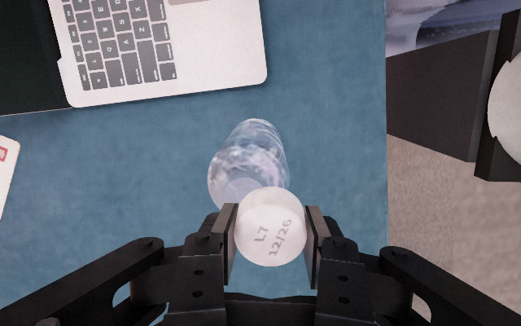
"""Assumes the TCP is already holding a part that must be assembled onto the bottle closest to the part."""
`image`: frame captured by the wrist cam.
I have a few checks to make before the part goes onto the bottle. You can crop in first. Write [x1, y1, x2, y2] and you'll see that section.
[170, 140, 340, 310]
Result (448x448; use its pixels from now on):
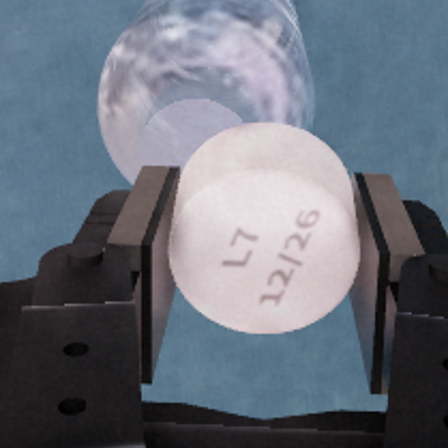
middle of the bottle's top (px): (196, 155)
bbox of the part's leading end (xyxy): [177, 121, 353, 275]
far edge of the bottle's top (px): (193, 211)
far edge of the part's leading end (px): (258, 275)
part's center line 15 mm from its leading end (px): (264, 248)
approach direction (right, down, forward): [0.01, -0.23, 0.97]
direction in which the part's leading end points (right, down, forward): [0.03, -0.36, 0.93]
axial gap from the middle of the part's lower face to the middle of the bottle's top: 32 mm
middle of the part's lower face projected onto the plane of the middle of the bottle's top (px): (261, 144)

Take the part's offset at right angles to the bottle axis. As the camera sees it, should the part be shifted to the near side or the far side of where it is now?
the far side

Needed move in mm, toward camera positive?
-4 mm

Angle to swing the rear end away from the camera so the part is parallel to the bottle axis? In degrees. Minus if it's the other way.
-8.2

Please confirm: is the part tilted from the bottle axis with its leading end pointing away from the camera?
no
